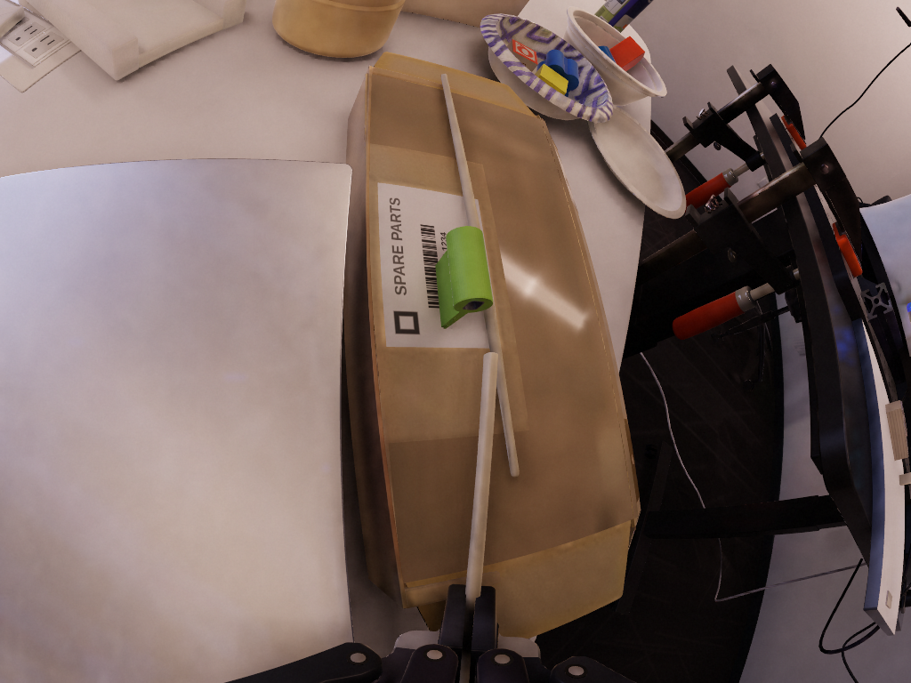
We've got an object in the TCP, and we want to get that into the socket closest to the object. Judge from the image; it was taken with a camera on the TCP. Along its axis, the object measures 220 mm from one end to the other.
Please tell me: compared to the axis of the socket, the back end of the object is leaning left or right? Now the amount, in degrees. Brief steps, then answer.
Leading end at (490, 353)
50 mm back along its center line: (481, 503)
If it were straight, that would be at (508, 503)
The difference has a component of 27.5 px left
At about 3.11 px/mm, that's 27.5 / 3.11 = 8.8 mm
Its back end leans asin(8.8 / 50) = 10° that way, so its leading end points right
=> Left, 10°
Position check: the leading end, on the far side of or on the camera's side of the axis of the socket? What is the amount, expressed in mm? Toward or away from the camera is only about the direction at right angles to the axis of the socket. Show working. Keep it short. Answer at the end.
Leading end at (490, 353), socket at (473, 305)
Gap along the axis ≈ 17.0 mm
Pushed straight in, it lands at (484, 307)
Its miss has a component of 3.0 px away from the camera
Scale that way ≈ 1.03 px/mm
Offset = 3.0 / 1.03 = 2.9 mm
=> Far side, 2.9 mm
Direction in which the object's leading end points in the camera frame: [0.07, -0.96, 0.26]
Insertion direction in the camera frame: [-0.10, -0.95, 0.28]
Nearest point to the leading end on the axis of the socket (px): (479, 353)
